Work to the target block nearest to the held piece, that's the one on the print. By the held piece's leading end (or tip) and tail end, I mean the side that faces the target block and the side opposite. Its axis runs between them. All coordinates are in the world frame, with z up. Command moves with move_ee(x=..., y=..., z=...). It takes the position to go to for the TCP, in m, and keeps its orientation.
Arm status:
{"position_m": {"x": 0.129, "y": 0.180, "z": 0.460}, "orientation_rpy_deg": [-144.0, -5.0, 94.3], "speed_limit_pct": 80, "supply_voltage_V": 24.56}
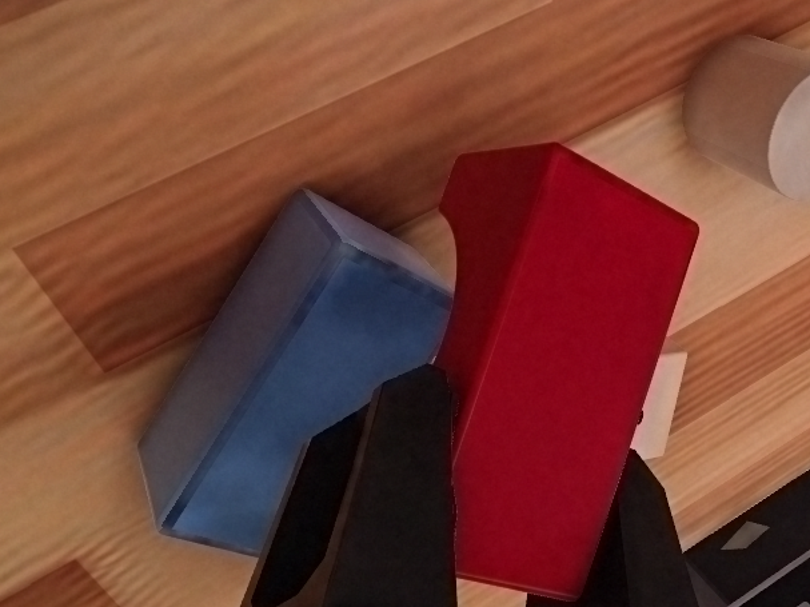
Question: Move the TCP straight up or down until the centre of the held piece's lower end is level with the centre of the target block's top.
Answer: move_ee(x=0.129, y=0.180, z=0.448)
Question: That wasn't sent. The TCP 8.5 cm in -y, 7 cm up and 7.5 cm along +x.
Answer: move_ee(x=0.204, y=0.095, z=0.530)
